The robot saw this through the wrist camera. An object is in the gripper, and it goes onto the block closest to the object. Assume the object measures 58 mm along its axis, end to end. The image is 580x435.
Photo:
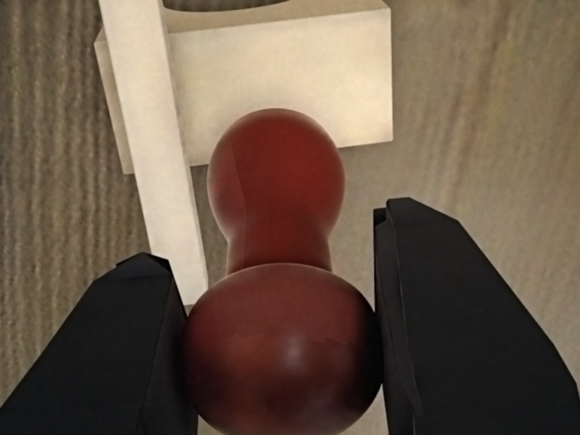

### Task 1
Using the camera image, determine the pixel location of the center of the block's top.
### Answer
(288, 90)

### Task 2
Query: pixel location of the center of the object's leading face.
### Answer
(275, 159)

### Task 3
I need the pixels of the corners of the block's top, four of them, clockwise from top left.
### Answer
(170, 33), (391, 7), (394, 142), (193, 167)

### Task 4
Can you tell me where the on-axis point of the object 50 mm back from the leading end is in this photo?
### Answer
(282, 371)

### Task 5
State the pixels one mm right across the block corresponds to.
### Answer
4.7

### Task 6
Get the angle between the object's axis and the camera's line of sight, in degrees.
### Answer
34 degrees

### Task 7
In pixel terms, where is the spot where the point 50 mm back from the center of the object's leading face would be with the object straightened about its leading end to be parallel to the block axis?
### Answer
(310, 324)

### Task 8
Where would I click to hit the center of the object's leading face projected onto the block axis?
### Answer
(301, 131)

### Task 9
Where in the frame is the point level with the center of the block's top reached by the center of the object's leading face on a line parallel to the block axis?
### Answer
(266, 115)

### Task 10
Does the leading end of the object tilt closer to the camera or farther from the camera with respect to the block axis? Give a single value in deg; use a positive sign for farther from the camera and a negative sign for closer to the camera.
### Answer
-8

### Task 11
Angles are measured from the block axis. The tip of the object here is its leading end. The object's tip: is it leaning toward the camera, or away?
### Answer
toward

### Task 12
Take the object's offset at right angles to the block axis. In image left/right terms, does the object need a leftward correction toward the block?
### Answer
No

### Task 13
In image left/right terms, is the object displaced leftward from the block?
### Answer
Yes

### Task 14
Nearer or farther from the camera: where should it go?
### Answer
nearer

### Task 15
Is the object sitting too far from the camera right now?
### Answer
Yes

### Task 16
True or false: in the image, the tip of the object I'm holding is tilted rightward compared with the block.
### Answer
True

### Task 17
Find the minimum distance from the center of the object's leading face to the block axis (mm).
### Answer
7.2 mm
